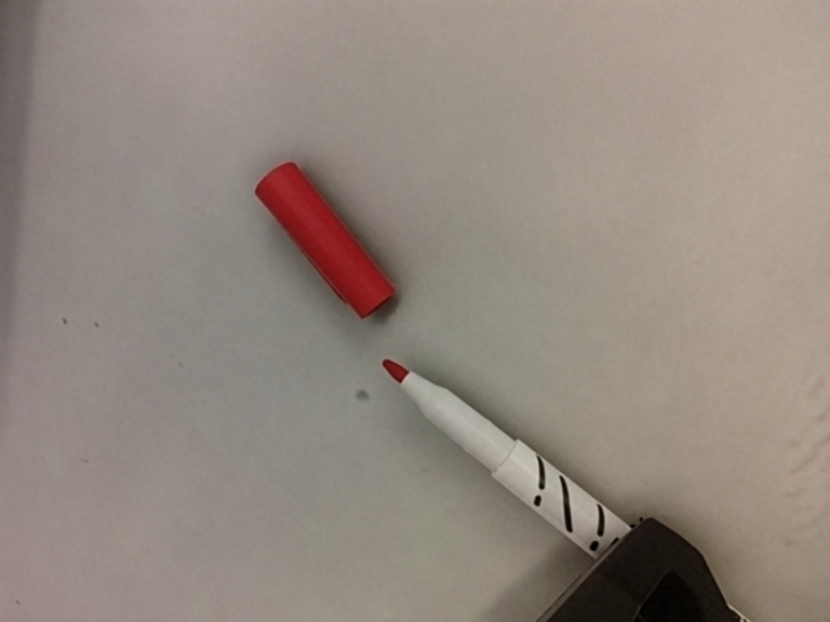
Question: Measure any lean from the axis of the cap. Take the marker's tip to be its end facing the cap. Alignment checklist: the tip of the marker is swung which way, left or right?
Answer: left
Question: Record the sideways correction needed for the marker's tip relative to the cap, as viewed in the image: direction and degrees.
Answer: Right, 12°
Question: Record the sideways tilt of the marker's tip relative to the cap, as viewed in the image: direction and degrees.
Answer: Left, 12°
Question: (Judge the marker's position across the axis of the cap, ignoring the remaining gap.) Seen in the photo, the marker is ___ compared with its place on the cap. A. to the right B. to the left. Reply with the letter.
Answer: B
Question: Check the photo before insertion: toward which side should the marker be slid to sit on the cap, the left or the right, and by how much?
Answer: The right, 7.6 mm
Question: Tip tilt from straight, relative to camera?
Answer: 8° away from the camera.
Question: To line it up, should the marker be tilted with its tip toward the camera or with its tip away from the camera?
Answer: Tilt it 8° with its tip toward the camera.
